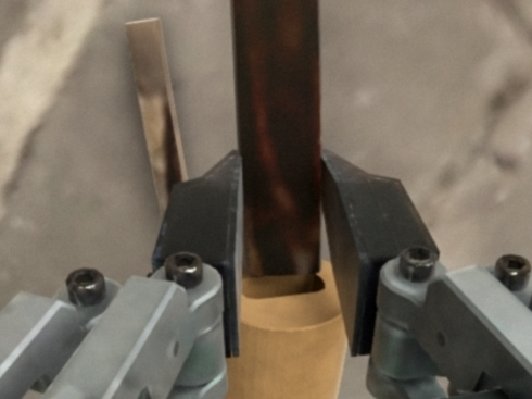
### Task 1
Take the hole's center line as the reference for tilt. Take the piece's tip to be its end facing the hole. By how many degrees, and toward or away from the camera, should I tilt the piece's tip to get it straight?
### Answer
2 degrees, toward the camera.
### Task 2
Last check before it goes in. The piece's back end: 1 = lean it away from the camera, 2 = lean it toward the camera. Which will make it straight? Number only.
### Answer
1
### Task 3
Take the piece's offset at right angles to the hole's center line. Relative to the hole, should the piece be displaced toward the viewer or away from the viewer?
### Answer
Toward the viewer
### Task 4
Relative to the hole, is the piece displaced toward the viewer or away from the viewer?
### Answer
Away from the viewer
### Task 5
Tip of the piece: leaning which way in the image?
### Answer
Right
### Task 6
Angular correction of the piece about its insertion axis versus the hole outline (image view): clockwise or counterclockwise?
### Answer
counterclockwise
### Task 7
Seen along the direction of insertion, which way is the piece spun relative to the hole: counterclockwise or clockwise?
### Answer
It's spun clockwise.
